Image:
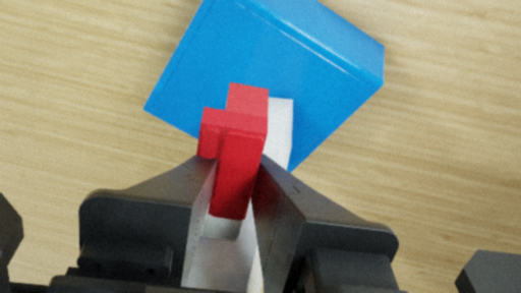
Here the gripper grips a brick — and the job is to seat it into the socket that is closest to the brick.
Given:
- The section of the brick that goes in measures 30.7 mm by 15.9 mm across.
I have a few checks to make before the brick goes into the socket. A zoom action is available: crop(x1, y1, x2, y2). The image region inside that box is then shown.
crop(120, 60, 310, 250)
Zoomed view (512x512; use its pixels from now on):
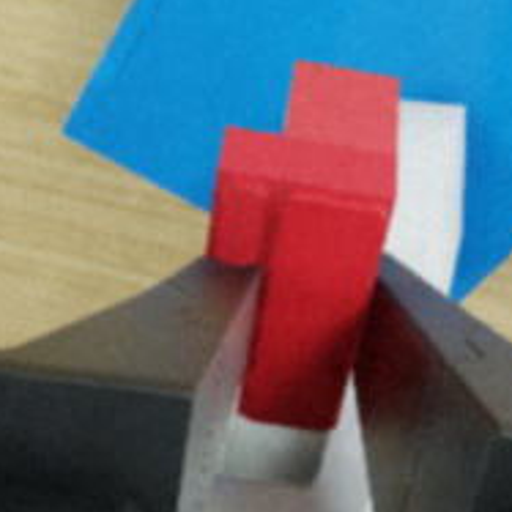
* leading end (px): (293, 360)
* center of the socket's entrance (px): (282, 400)
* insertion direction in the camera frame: [0.02, 0.76, 0.65]
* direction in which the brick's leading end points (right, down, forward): [-0.19, 0.74, 0.64]
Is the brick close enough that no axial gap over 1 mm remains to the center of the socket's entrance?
no
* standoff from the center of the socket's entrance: 11 mm
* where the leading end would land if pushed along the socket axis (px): (296, 403)
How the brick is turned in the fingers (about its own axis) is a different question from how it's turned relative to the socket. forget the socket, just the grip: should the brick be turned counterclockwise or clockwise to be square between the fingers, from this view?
counterclockwise
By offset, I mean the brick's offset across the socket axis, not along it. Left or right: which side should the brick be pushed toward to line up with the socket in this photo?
left
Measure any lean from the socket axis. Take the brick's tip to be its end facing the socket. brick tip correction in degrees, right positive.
12
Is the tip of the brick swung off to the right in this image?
No.
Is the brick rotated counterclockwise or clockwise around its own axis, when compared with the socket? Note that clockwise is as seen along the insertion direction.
counterclockwise
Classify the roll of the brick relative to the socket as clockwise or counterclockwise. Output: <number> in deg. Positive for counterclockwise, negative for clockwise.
9
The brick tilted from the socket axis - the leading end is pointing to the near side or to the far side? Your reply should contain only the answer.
far side
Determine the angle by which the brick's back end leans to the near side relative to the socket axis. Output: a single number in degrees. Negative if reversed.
2
